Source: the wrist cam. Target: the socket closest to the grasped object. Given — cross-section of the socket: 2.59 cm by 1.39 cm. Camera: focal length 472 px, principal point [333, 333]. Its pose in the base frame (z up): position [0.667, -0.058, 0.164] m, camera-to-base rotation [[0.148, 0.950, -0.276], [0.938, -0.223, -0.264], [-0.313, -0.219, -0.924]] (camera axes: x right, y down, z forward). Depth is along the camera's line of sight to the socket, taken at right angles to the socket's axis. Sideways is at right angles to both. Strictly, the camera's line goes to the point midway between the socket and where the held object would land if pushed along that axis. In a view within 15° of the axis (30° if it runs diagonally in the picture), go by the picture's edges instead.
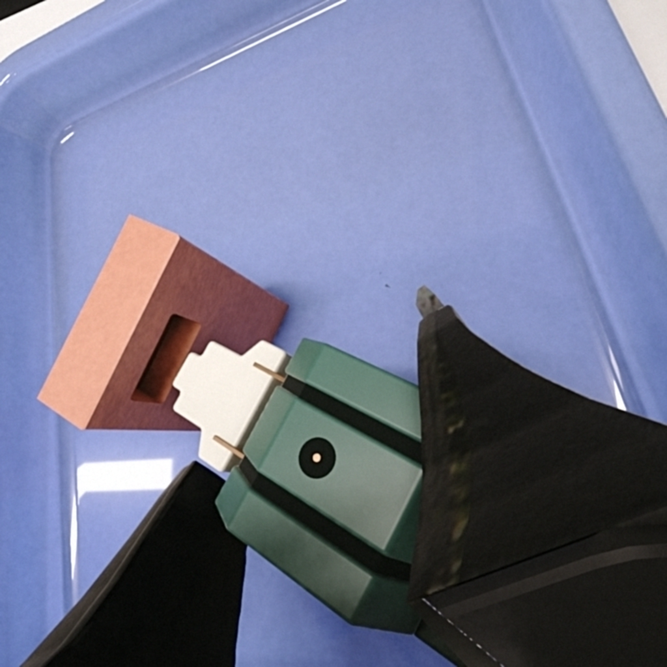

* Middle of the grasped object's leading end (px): [189, 371]
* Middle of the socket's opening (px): [167, 360]
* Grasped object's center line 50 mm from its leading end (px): [343, 462]
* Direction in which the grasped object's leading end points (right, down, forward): [-0.82, -0.36, 0.45]
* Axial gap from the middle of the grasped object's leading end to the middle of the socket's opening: 10.0 mm
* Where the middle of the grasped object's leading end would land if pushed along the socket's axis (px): [163, 356]
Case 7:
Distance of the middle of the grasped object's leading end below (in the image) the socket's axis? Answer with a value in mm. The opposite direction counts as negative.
-0.3
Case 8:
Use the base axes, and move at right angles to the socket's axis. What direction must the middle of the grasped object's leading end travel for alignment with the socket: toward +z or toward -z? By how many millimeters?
-z, 2.4 mm
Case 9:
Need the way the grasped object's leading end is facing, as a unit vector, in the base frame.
[-0.59, -0.80, -0.08]
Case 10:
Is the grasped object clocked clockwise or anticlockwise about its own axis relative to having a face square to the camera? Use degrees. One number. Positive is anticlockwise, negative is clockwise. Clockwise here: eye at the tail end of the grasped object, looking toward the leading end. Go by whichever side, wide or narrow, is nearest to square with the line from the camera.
+6
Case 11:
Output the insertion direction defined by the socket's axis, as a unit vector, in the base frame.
[-0.59, -0.81, 0.00]
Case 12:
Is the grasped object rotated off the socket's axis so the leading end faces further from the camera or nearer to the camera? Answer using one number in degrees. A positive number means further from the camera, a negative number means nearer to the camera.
+5
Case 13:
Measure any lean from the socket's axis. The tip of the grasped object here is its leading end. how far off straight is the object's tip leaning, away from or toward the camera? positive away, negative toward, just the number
+5°
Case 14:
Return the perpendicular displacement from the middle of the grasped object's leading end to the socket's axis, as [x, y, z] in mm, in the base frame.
[0.6, -0.4, -2.4]
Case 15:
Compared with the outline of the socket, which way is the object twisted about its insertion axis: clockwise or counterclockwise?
It's twisted clockwise.
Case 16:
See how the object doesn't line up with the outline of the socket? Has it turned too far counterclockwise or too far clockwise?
clockwise
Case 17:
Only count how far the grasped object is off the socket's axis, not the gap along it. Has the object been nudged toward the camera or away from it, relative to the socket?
Toward it
